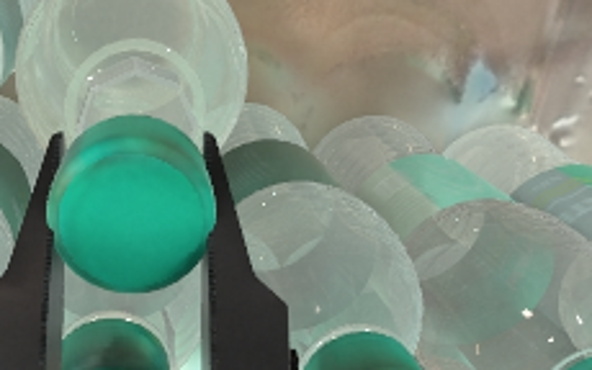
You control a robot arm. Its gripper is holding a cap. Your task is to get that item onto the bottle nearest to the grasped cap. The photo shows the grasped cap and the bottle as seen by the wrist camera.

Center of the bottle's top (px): (137, 130)
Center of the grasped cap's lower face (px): (133, 189)
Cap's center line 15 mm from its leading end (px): (130, 217)
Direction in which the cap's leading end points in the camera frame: [0.04, -0.39, 0.92]
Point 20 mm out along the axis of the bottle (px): (141, 160)
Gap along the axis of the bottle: 7.0 mm
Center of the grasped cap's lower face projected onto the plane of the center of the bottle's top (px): (132, 177)
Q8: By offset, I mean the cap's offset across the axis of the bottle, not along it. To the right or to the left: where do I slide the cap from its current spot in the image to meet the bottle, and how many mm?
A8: To the right, 2.0 mm
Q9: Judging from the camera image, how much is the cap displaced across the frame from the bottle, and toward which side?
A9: 2.0 mm toward the left
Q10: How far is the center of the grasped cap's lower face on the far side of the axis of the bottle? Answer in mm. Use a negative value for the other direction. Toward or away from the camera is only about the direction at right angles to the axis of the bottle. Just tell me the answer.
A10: +10.0
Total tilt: 3.3 degrees
